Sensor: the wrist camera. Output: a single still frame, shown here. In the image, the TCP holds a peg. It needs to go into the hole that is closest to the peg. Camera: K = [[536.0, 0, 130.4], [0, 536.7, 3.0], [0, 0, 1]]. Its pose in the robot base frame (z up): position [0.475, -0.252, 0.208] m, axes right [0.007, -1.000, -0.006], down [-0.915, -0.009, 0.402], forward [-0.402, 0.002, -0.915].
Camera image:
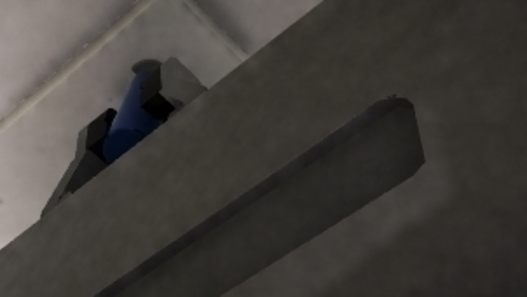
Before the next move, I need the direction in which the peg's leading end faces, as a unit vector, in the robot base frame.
[-0.17, -0.17, -0.97]
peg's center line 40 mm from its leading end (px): (133, 138)
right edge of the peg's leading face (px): (171, 89)
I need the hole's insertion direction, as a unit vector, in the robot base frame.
[0.00, 0.00, -1.00]
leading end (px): (150, 89)
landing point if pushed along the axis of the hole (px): (149, 73)
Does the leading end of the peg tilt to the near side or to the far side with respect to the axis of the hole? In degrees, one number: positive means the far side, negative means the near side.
10.5
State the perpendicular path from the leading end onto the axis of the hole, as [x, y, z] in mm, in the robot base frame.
[-1.8, 0.2, 0.0]
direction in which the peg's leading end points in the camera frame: [0.17, -0.23, 0.96]
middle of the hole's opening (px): (149, 77)
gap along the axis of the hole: 11.5 mm
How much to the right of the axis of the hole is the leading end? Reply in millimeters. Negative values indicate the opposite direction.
0.3
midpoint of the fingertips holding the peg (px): (140, 103)
